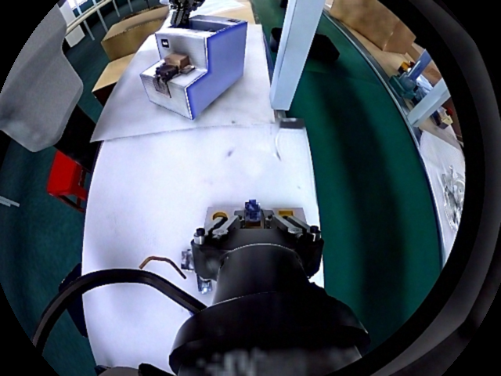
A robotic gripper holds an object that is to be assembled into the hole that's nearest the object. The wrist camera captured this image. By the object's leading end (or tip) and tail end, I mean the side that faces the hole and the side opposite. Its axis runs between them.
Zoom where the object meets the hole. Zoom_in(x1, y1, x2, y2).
zoom_in(210, 170, 310, 270)
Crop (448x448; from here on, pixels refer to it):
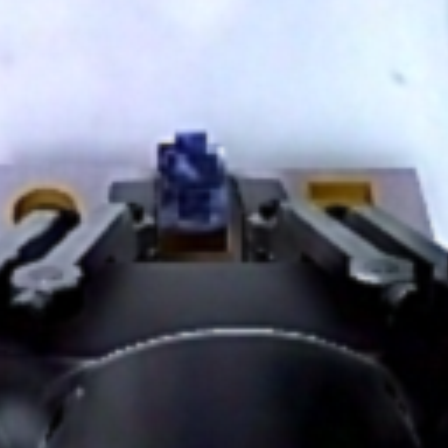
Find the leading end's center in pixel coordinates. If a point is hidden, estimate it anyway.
[191, 198]
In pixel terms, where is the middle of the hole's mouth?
[195, 215]
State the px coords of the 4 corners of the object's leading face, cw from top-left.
[157, 164], [221, 165], [226, 233], [157, 233]
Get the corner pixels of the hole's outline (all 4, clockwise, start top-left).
[163, 181], [226, 182], [230, 251], [162, 250]
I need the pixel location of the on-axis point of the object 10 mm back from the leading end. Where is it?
[192, 174]
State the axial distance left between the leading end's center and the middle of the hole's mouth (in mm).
13.6 mm
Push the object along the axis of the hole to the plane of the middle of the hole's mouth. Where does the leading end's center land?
[189, 227]
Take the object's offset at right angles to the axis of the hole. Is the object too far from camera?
No
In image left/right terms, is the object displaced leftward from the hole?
Yes
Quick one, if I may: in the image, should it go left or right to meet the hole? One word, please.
right
